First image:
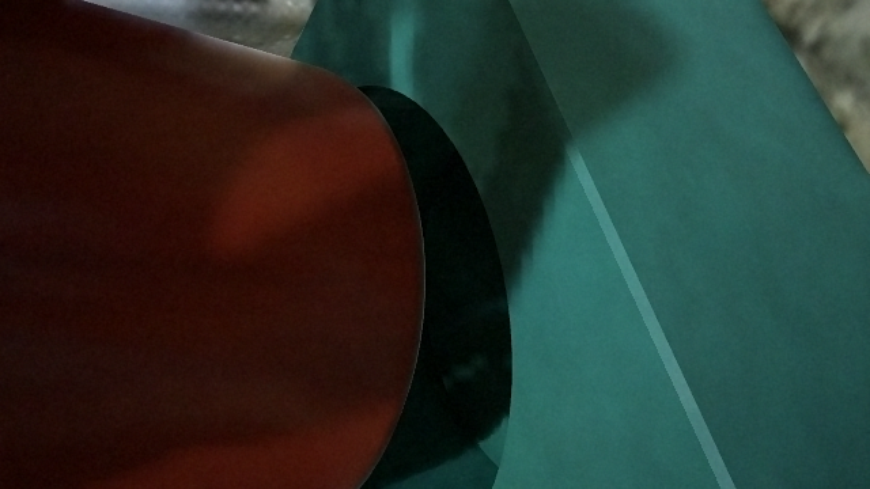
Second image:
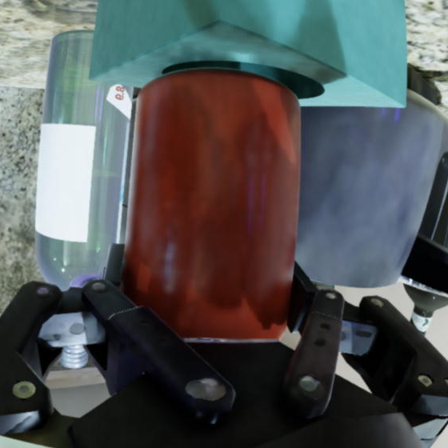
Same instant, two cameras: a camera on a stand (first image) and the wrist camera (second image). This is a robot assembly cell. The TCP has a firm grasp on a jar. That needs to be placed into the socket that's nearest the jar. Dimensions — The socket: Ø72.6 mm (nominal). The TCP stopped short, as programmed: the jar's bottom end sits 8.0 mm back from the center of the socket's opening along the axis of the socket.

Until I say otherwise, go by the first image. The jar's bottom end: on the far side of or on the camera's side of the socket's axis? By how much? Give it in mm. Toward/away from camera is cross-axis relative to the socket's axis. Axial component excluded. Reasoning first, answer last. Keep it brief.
The first image: leading end at (292, 294), socket at (365, 319)
The second image: leading end at (218, 97), socket at (243, 82)
Let g be the gap along the axis, d the offset away from the first image's camera, and s the offset downward in the first image
s ≈ -5.4 mm
In the first image it looks 11.1 mm out along the axis: 0.88 g + 0.47 d + 0.01 s = 11.1
In the second image it looks -10.3 mm across the axis (right is positive): -0.88 d + 0.48 s = -10.3
Solving: g = 8.0 mm, d = 8.8 mm
Final answer: 8.8 mm to the far side
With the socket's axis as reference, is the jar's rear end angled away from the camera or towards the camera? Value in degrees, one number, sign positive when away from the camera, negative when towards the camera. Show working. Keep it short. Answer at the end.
If it were straight, the jar would be seen about 67° from end-on
It's seen about 58° from end-on
Its rear end leans 67 - 58 = 9° towards the camera, so its leading end points away from the camera
Final answer: -9
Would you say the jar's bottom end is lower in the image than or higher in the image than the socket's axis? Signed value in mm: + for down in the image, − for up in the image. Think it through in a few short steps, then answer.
Leading end at (292, 294), socket at (365, 319)
Gap along the axis ≈ 8.0 mm
Pushed straight in, it lands at (336, 289)
Its miss has a component of 33.3 px up in the image
Scale that way ≈ 6.16 px/mm
Offset = 33.3 / 6.16 = 5.4 mm
Final answer: -5.4
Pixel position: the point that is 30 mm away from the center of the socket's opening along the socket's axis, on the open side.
(172, 345)
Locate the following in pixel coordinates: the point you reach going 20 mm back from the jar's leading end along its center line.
(173, 287)
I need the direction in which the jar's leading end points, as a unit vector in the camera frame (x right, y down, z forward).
[0.74, 0.09, 0.66]
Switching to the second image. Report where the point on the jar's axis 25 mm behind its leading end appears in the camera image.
(216, 152)
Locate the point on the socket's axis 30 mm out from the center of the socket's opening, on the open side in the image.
(236, 149)
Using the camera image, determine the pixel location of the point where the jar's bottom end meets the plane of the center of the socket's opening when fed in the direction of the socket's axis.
(220, 80)
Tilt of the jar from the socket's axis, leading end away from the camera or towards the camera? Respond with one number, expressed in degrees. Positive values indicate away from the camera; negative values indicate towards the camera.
11
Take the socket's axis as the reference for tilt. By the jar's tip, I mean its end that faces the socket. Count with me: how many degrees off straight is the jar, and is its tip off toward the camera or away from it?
11 degrees, away from the camera.
